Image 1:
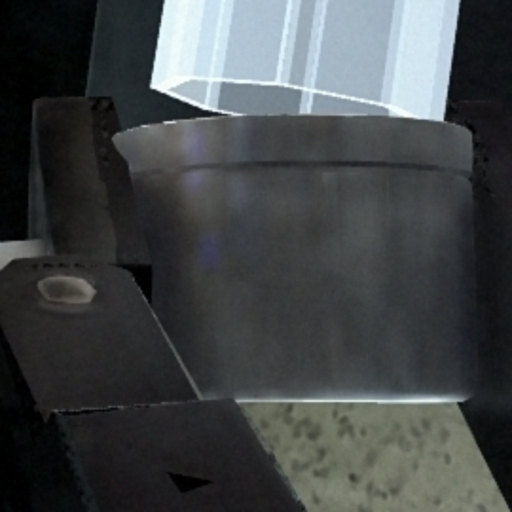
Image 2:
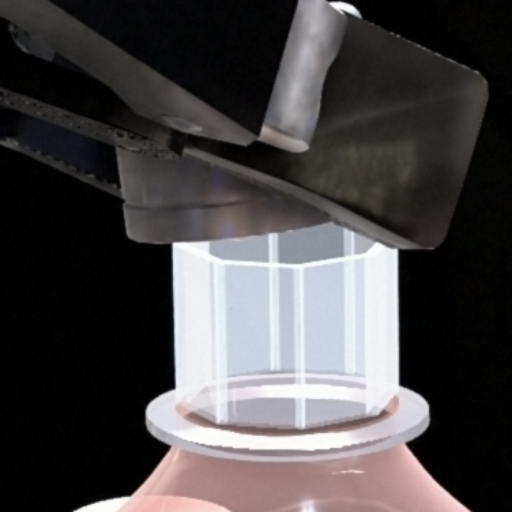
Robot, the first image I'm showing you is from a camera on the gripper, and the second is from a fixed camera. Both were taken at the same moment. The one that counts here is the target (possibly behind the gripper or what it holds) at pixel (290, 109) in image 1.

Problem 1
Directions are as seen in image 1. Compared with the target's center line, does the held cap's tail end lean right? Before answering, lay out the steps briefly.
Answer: Leading end at (286, 134)
20 mm back along its center line: (295, 362)
If it were straight, that would be at (253, 358)
The difference has a component of 41.9 px right
At about 11.69 px/mm, that's 41.9 / 11.69 = 3.6 mm
Its tail end leans asin(3.6 / 20) = 10° that way, so its leading end points left
Answer: yes

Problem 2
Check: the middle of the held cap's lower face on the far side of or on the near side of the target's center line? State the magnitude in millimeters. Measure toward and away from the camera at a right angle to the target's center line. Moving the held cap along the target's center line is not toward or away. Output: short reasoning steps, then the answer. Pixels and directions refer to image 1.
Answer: Image 1: leading end at (286, 134), target at (290, 109)
Image 2: leading end at (262, 220), target at (286, 237)
Let g be the gap along the axis, d the offset away from image 1's camera, and s the offset to the right in image 1
s ≈ -0.1 mm
In image 1 it looks 2.3 mm out along the axis: 0.99 g + 0.15 d = 2.3
In image 2 it looks -2.8 mm across the axis (right is positive): 0.7 d - 0.72 s = -2.8
Solving: g = 2.9 mm, d = -4.1 mm
Answer: 4.1 mm to the near side
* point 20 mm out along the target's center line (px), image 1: (259, 326)
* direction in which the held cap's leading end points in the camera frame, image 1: [0.00, -0.98, 0.22]
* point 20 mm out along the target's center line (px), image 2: (282, 72)
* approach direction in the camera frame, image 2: [0.04, 0.96, 0.29]
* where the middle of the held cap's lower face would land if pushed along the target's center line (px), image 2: (263, 244)
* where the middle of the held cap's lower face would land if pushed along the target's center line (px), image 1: (291, 102)
